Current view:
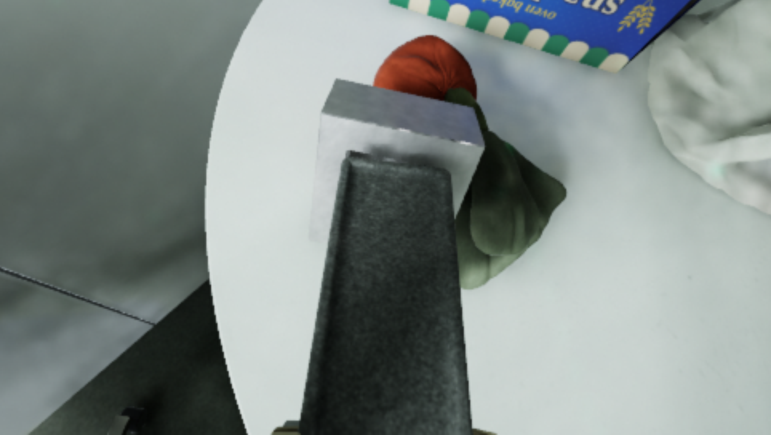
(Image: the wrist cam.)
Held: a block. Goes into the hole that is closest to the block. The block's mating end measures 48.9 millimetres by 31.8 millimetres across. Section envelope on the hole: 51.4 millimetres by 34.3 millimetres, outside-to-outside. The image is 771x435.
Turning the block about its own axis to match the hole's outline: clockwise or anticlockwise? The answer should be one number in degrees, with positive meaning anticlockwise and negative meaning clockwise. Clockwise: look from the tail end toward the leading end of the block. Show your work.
Across its leading end, its midline runs from [344, 178] to [440, 189]
Matched to the hole, that would run from [344, 176] to [439, 191]
So it's rolled about 3° anticlockwise
So: -3

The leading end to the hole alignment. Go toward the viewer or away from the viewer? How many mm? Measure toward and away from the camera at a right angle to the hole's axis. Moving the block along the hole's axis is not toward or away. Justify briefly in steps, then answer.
Leading end at [392, 184], hole at [391, 188]
Gap along the axis ≈ 10.0 mm
Pushed straight in, it lands at [393, 172]
Its miss has a component of 16.0 px toward the viewer
Scale that way ≈ 1.65 px/mm
Offset = 16.0 / 1.65 = 9.7 mm
So: away, 9.7 mm

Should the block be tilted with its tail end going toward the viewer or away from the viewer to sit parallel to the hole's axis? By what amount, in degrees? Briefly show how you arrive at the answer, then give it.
Leading end at [392, 184]
50 mm back along its center line: [388, 280]
If it were straight, that would be at [387, 262]
The difference has a component of 21.1 px away from the viewer
At about 1.79 px/mm, that's 21.1 / 1.79 = 11.8 mm
Its tail end leans asin(11.8 / 50) = 14° that way, so its leading end points toward the viewer
So: toward, 14°

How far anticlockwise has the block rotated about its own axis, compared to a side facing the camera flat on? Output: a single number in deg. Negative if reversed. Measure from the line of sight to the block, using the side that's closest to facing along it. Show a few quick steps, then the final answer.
Across its leading end, its midline runs from [344, 178] to [440, 189]
Square to the camera, that would run from [344, 182] to [441, 186]
So it's rolled about 7° clockwise
So: -7
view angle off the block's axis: 49°
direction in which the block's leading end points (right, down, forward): [0.05, -0.79, 0.62]
